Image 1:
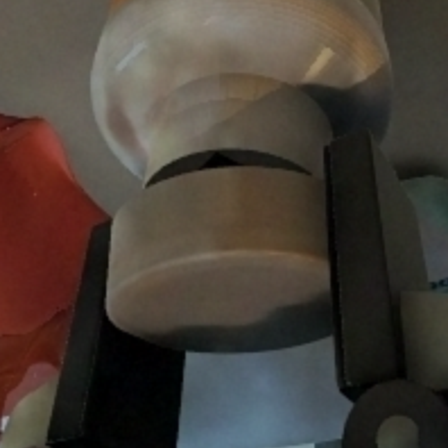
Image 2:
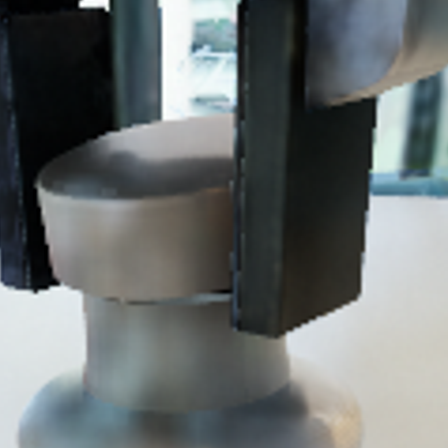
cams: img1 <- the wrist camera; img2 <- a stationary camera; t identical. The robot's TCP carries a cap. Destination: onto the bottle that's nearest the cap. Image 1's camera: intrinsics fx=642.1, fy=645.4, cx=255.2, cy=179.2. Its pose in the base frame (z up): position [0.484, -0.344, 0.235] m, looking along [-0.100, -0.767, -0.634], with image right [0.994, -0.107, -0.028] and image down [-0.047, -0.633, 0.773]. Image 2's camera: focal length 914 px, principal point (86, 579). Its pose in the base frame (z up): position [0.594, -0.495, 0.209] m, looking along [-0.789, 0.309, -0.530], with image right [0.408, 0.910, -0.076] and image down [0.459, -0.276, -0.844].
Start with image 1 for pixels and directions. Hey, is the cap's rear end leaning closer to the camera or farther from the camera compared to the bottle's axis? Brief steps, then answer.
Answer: If it were straight, the cap would be seen about 56° from end-on
It's seen about 62° from end-on
Its rear end leans 62 - 56 = 6° farther from the camera, so its leading end points closer to the camera
Answer: farther

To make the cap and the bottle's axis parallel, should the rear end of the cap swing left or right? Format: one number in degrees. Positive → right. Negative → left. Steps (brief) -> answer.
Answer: Leading end at (237, 235)
10 mm back along its center line: (240, 295)
If it were straight, that would be at (234, 291)
The difference has a component of 5.6 px right
At about 6.69 px/mm, that's 5.6 / 6.69 = 0.8 mm
Its rear end leans asin(0.8 / 10) = 5° that way, so its leading end points left
Answer: -5
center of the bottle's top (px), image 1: (236, 212)
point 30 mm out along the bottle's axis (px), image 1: (225, 394)
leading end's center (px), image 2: (184, 244)
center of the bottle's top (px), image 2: (183, 275)
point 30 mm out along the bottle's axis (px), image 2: (179, 43)
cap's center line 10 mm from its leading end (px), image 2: (177, 173)
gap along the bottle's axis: 4.5 mm
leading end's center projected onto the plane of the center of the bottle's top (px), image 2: (184, 275)
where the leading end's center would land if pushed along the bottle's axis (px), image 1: (239, 212)
